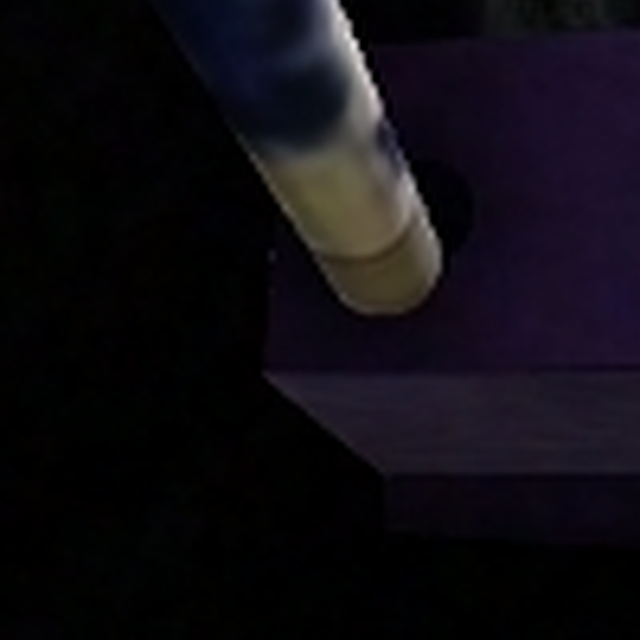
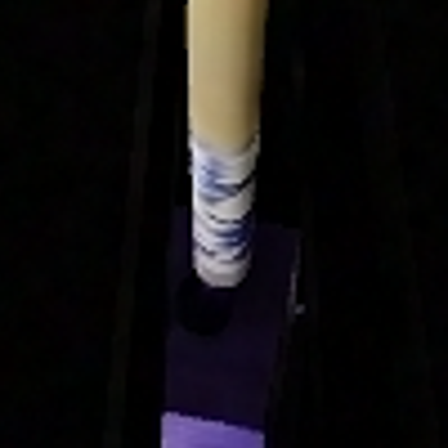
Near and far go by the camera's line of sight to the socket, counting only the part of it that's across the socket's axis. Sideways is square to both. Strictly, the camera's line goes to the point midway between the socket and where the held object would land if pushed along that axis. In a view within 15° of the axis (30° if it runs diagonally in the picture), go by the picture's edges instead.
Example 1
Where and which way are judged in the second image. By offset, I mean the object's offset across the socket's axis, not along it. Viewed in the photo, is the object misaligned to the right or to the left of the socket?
Right

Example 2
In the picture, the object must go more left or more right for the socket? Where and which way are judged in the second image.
More left

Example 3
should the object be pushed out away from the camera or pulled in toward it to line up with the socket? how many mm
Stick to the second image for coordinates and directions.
pulled in toward the camera, 5 mm

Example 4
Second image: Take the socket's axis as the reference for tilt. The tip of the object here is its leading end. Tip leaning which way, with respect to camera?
Away from the camera.

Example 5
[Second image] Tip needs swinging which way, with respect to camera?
Toward the camera.
